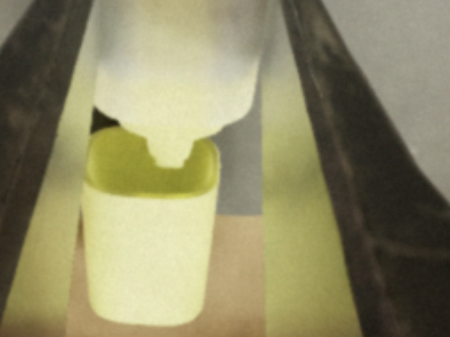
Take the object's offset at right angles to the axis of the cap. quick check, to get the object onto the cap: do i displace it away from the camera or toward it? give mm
away from the camera, 2 mm
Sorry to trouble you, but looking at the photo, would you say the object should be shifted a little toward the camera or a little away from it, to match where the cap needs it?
away
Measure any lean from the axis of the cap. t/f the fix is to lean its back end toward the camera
false
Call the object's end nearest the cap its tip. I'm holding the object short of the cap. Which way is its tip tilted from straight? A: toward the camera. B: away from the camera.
B
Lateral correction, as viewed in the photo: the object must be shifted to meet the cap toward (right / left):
Left
